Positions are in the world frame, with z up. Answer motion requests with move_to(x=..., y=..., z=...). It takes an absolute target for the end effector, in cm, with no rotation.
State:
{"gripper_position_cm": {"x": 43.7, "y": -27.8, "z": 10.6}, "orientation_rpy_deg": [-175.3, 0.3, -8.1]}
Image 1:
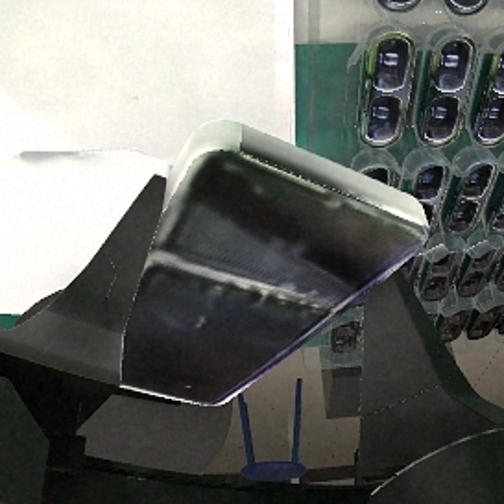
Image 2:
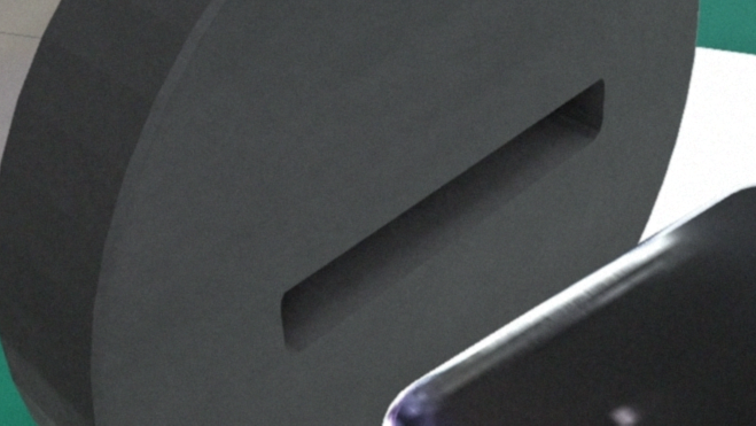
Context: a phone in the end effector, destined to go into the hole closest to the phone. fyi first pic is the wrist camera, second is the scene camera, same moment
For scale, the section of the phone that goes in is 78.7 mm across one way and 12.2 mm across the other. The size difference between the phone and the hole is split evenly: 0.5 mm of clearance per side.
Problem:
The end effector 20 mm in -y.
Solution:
move_to(x=43.7, y=-29.8, z=10.6)

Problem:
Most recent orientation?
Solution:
[-175.3, 0.3, -8.1]
